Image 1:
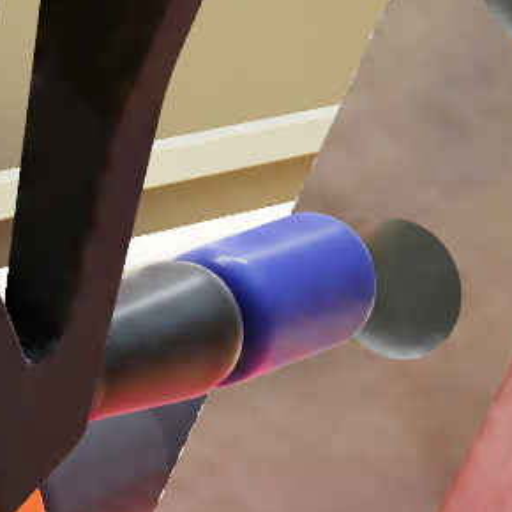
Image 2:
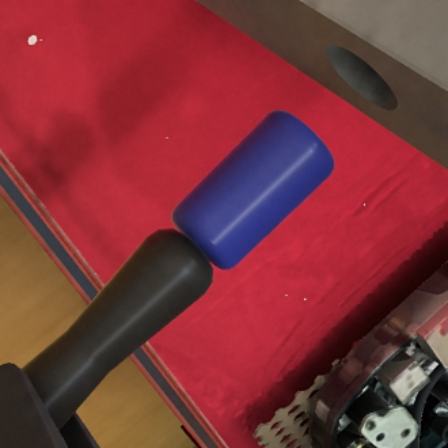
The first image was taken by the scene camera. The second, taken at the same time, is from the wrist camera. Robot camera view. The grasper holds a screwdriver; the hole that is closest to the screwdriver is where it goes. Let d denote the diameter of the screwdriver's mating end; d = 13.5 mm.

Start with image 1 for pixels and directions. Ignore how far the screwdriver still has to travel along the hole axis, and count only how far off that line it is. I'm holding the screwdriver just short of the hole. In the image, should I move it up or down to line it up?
down
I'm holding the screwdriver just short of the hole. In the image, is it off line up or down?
up
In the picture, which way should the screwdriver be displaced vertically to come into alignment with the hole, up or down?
Down
